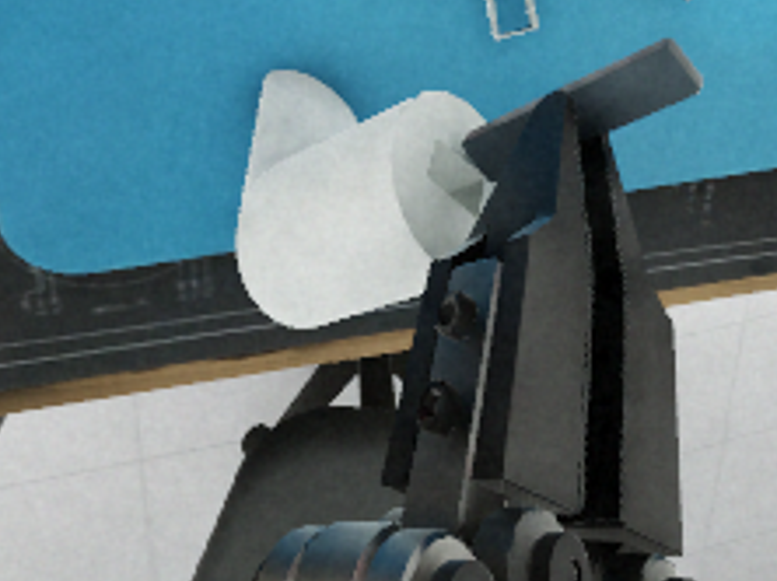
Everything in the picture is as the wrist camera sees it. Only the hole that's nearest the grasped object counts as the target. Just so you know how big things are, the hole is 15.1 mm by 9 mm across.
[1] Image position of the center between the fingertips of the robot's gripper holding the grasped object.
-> (571,94)

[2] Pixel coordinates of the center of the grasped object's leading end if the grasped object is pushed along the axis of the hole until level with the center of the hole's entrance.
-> (469,161)

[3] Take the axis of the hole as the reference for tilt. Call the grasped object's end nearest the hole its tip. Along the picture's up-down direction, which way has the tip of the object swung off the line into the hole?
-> Downward

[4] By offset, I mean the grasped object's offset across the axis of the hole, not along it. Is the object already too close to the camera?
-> No

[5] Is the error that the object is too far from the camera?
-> Yes

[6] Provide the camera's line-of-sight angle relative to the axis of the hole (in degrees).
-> 51

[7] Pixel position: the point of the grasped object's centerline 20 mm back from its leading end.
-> (552,123)

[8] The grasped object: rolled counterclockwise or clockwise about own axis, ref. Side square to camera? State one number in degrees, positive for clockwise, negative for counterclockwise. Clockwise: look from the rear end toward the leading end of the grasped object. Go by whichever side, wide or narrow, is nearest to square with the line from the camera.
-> -22

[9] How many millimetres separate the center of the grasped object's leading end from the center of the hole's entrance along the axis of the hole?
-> 2.4 mm

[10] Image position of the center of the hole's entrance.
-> (457,177)

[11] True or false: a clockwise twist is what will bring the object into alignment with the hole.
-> False

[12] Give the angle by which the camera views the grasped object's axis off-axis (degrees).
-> 50

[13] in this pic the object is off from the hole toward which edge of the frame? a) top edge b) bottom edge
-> a

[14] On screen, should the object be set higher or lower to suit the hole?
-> lower

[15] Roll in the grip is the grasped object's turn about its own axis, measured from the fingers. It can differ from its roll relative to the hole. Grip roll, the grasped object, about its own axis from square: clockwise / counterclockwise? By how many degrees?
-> 23° clockwise

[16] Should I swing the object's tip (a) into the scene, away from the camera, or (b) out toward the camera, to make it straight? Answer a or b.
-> b

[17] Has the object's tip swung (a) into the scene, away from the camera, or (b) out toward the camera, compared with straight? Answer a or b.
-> a
